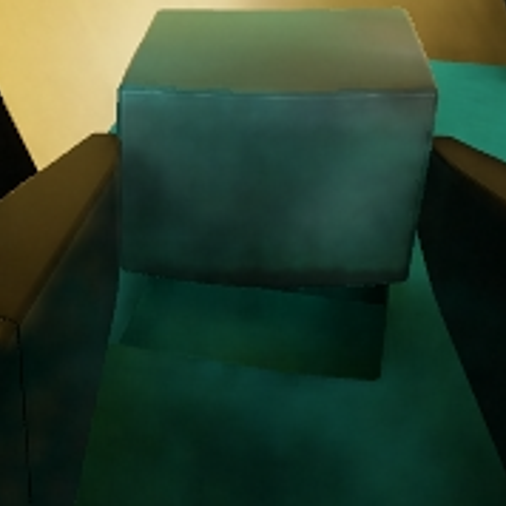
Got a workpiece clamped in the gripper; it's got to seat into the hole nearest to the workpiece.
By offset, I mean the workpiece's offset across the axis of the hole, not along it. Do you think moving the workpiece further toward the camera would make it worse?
Yes
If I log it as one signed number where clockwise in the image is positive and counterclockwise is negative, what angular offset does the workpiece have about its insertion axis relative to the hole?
-9°
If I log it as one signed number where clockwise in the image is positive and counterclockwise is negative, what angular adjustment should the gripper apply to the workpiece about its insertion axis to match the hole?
9°
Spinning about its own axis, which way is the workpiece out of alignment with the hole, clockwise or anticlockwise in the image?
It's out anticlockwise.
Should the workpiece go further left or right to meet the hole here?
left
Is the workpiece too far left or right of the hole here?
right
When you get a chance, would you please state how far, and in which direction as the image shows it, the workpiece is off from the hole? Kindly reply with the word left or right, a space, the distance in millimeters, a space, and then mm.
right 3.0 mm
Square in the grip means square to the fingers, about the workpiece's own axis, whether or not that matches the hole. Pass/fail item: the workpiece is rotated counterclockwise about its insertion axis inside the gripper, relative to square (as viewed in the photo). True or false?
False
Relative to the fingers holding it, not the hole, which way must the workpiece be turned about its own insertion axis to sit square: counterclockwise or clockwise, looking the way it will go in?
Counterclockwise
